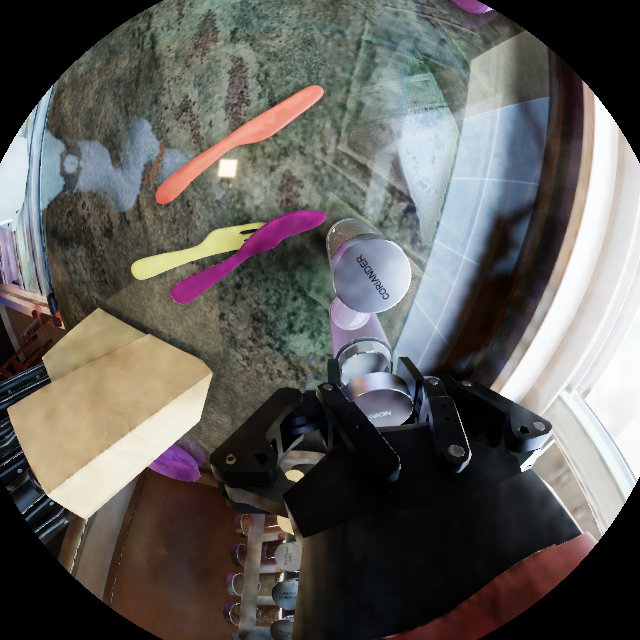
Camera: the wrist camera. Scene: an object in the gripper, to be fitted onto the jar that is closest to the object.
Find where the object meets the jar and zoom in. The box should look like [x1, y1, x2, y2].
[300, 300, 440, 440]
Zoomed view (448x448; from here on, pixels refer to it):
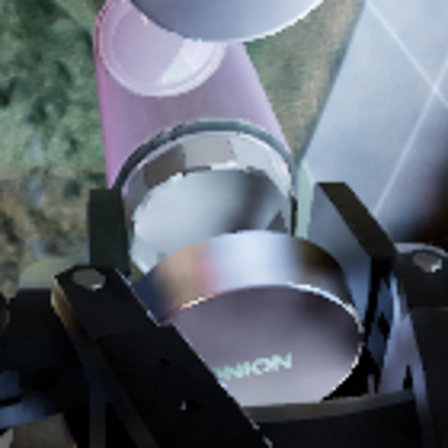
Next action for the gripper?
Move the object 2.1 mm to the far side. Then push it straight on.
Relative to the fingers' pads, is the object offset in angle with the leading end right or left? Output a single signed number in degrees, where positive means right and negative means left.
0
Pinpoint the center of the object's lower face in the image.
[235, 314]
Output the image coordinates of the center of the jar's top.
[213, 231]
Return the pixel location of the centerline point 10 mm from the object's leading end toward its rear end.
[243, 356]
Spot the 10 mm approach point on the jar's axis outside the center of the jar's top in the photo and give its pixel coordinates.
[221, 264]
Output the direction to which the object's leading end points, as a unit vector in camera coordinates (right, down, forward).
[0.00, -0.51, 0.86]
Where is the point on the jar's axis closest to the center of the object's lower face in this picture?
[235, 321]
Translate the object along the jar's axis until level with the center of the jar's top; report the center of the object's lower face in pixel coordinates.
[212, 224]
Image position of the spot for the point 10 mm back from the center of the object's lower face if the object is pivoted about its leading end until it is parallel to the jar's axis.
[244, 355]
